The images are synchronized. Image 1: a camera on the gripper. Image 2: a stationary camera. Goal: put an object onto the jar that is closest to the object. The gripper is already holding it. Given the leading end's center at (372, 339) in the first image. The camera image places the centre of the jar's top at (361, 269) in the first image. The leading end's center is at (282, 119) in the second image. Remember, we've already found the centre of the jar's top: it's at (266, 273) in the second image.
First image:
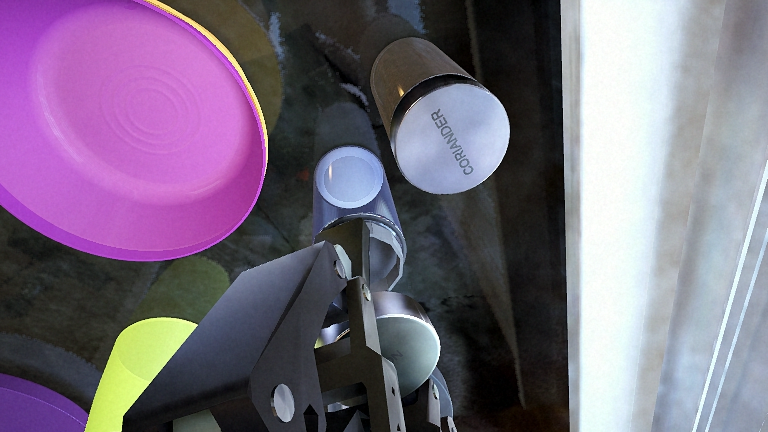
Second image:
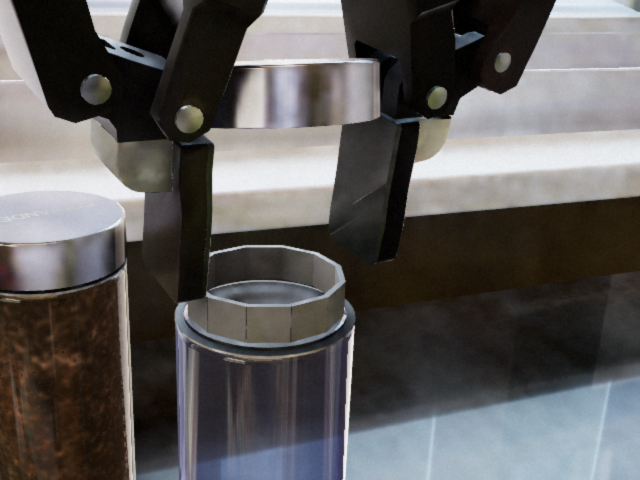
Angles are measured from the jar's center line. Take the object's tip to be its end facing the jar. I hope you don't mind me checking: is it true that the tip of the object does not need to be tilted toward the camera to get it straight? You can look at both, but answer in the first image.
No
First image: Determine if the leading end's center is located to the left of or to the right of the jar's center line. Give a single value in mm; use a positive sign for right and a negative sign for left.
+1
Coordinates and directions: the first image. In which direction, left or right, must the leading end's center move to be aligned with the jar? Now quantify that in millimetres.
1 mm left
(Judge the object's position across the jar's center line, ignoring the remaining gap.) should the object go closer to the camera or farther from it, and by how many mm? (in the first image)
closer to the camera, 3 mm
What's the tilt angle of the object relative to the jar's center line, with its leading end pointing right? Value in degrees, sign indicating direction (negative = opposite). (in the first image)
-8
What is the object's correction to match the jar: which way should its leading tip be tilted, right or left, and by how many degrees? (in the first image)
Right, 8 degrees
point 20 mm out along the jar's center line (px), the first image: (365, 301)
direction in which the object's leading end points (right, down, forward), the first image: [-0.27, -0.47, 0.84]
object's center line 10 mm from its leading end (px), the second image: (280, 73)
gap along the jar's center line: 37 mm
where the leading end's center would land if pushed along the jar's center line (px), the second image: (278, 271)
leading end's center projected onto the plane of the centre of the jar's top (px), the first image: (363, 274)
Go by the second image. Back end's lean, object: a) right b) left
b
